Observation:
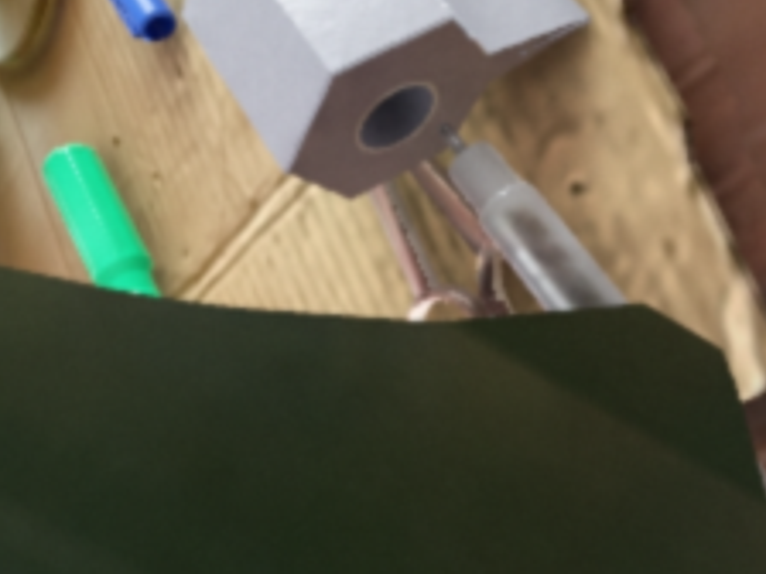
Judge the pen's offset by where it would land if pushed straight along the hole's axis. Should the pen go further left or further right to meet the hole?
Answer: left
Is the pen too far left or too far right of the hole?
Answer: right
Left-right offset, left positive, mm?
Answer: -4.6 mm
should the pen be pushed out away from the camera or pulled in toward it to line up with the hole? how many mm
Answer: pulled in toward the camera, 1.8 mm
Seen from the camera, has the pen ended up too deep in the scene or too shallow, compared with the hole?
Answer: Too deep
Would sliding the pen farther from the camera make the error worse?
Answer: Yes
